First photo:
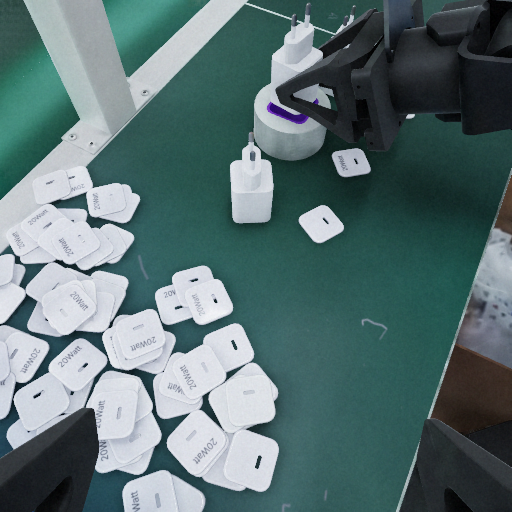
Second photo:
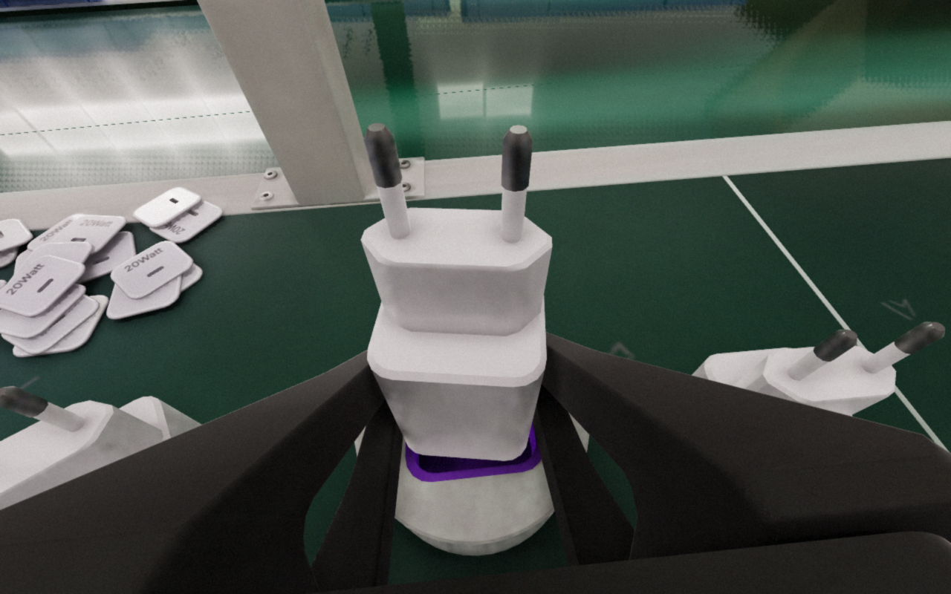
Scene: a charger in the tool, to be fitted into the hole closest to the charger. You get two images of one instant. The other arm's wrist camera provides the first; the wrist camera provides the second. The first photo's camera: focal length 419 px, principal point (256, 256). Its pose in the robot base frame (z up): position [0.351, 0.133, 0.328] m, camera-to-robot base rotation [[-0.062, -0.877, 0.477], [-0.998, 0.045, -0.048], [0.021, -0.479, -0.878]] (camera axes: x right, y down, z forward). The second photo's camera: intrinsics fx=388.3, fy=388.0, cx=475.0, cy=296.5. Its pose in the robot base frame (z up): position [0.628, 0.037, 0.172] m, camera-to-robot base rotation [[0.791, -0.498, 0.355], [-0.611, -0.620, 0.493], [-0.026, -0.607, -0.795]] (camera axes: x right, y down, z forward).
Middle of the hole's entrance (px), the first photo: (292, 104)
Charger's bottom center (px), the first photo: (293, 99)
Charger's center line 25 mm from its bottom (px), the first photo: (295, 74)
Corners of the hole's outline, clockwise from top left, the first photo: (284, 86), (318, 99), (301, 123), (266, 109)
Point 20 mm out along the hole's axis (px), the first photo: (294, 86)
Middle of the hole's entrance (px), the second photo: (471, 407)
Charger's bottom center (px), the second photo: (469, 399)
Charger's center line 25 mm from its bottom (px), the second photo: (465, 354)
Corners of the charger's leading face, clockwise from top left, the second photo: (421, 346), (526, 352), (527, 463), (401, 454)
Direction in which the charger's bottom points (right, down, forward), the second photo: [0.02, 0.63, 0.78]
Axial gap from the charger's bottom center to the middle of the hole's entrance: 0.007 m
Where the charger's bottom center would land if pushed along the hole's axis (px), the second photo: (470, 408)
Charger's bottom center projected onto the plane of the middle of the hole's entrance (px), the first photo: (292, 105)
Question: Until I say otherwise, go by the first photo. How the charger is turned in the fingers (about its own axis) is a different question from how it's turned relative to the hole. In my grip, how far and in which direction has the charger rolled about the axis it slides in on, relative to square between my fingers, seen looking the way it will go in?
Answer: 9° clockwise
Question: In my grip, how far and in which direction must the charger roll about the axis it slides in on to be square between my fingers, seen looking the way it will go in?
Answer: 9° counterclockwise
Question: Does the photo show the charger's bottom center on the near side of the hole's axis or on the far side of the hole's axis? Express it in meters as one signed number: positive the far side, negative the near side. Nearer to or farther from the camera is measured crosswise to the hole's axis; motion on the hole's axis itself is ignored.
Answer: 0.000
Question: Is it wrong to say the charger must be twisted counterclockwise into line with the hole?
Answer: No
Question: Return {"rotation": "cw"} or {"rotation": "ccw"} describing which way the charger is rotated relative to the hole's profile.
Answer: {"rotation": "cw"}
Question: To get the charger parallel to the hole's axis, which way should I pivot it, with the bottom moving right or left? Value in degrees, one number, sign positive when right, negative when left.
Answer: -1
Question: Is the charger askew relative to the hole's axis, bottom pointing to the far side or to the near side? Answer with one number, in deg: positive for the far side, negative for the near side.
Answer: -1
